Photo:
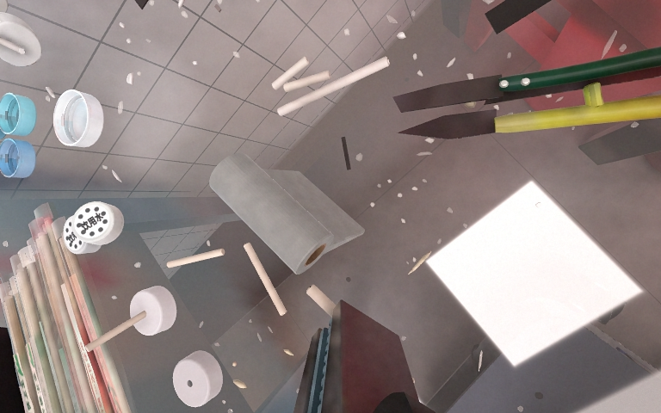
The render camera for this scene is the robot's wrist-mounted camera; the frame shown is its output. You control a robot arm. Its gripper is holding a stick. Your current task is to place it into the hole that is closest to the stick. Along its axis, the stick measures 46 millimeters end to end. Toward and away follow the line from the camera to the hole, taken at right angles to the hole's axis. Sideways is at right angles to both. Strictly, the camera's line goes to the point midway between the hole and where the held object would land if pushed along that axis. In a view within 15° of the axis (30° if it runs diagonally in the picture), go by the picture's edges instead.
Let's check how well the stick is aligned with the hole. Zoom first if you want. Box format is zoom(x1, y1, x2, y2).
zoom(250, 220, 370, 340)
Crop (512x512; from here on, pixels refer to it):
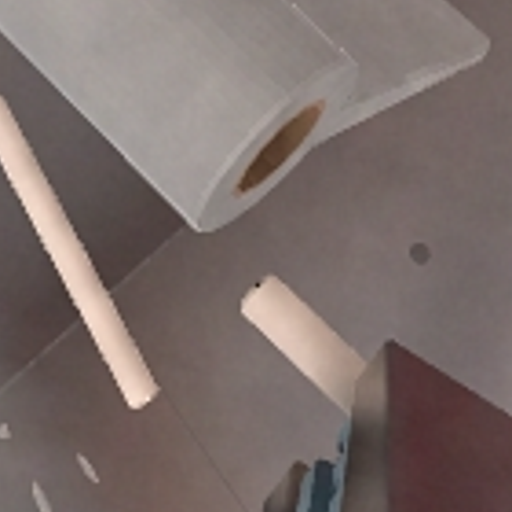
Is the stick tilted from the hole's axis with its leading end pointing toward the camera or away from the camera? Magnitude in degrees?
away, 2 degrees
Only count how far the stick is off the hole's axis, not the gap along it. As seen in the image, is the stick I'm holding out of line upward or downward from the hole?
downward
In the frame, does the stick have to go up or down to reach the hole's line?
It has to go up in the frame.
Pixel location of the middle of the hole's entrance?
(280, 148)
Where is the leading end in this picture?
(254, 290)
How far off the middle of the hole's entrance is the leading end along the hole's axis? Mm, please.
7 mm
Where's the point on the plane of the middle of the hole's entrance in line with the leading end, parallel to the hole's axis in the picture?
(202, 236)
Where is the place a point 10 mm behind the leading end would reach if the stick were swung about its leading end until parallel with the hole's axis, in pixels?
(338, 375)
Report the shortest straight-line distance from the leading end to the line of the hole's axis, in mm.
10 mm
